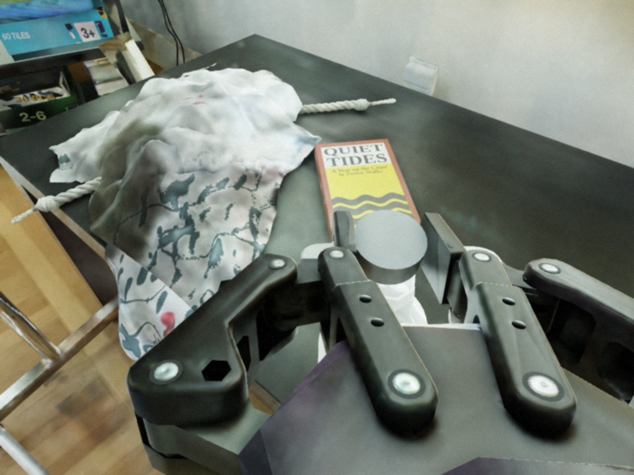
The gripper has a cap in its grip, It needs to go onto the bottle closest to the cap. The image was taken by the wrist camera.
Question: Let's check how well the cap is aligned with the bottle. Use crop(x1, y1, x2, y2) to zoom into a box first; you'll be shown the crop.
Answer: crop(340, 200, 460, 320)
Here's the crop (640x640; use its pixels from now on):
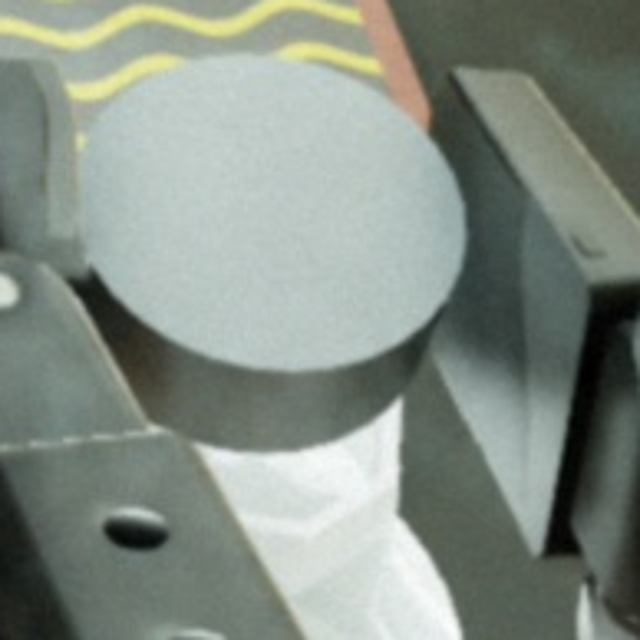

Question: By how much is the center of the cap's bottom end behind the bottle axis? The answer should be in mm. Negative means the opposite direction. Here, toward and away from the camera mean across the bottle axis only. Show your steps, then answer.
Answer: Lower end at (243, 292), bottle at (260, 413)
Gap along the axis ≈ 11.9 mm
Pushed straight on, it lands at (223, 382)
Its miss has a component of 21.9 px away from the viewer
Scale that way ≈ 9.39 px/mm
Offset = 21.9 / 9.39 = 2.3 mm
Final answer: 2.3
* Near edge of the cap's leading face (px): (205, 446)
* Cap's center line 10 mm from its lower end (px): (263, 219)
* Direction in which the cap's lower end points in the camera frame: [-0.01, 0.59, 0.81]
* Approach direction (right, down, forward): [-0.01, 0.68, 0.74]
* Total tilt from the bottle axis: 6 degrees
